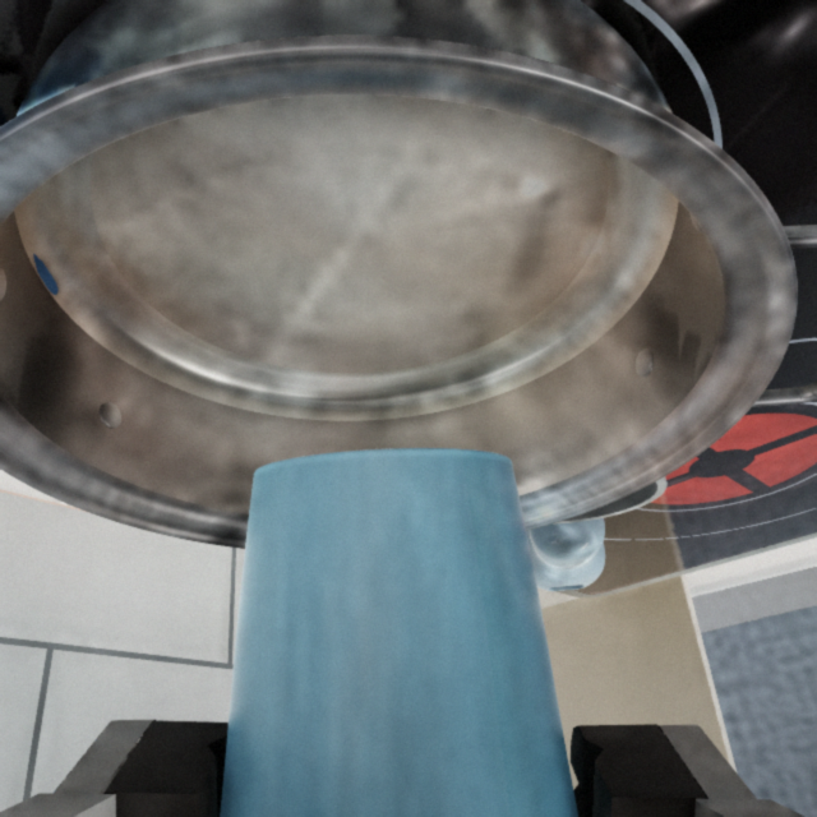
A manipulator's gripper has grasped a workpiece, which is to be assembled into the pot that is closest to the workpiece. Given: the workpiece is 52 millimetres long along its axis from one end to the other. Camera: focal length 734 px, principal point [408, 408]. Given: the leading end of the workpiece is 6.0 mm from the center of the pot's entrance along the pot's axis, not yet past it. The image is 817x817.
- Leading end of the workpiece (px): [383, 468]

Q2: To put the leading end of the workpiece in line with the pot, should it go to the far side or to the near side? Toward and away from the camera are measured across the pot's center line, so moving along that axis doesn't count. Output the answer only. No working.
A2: Near side
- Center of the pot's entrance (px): [351, 411]
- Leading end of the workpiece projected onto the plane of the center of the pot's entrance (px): [381, 426]
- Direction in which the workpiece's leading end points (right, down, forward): [-0.05, -0.98, 0.21]

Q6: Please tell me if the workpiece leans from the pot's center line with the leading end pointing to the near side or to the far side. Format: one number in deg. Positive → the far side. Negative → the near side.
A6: -18

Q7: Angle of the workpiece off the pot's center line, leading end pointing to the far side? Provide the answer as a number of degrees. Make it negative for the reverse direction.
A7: -18
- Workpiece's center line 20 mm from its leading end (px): [391, 635]
